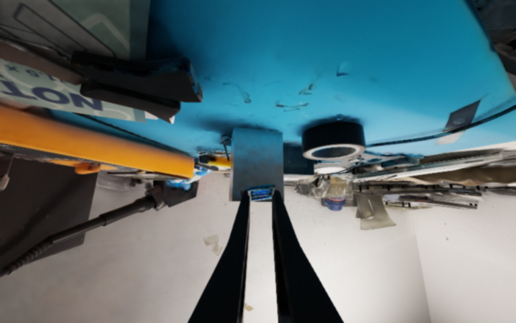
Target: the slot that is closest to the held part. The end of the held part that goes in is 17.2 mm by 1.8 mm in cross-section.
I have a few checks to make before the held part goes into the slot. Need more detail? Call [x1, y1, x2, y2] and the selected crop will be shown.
[230, 150, 330, 250]
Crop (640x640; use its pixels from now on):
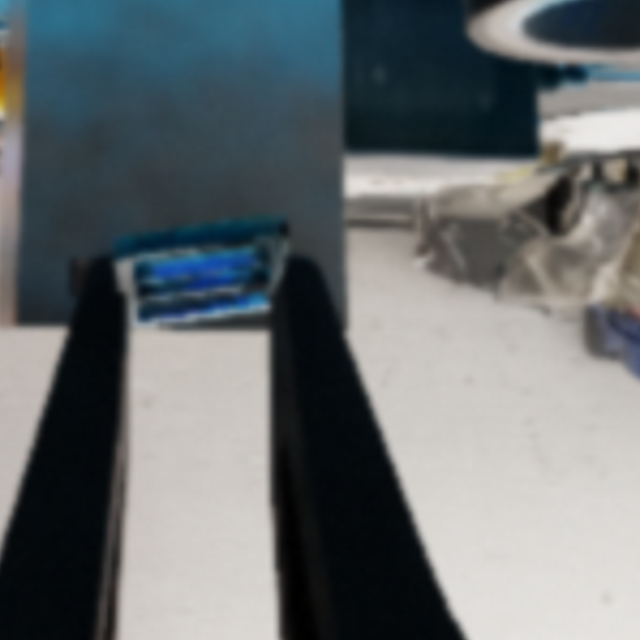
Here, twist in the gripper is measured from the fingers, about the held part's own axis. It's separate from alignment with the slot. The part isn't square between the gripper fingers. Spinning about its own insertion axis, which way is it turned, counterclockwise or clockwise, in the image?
counterclockwise
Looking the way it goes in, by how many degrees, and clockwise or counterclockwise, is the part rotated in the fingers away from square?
It's rotated 8° counterclockwise away from square.
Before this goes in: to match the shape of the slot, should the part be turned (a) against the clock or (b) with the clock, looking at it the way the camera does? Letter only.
b
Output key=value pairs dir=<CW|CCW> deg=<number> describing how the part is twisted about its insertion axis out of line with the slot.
dir=CCW deg=7
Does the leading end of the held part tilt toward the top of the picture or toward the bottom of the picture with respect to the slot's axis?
down
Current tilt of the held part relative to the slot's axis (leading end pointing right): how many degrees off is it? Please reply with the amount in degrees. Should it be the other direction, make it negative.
10
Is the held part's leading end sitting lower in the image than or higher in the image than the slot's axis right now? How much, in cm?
0.42 cm lower
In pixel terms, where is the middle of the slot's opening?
(152, 279)
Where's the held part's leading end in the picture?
(200, 310)
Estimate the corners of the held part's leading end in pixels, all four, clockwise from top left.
(122, 311), (273, 292), (276, 308), (124, 328)
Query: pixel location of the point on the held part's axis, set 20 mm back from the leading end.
(219, 277)
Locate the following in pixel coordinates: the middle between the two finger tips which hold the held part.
(202, 277)
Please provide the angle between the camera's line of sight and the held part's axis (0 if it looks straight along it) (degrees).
10
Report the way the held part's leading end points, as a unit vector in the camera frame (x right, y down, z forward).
[-0.07, 0.35, 0.94]
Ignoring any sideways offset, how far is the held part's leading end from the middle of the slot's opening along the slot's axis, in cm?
Hard to tell when looking along the axis: about 1.30 to 2.90 cm. A look from the side would help.
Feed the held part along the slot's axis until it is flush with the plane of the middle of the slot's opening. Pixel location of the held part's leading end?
(149, 312)
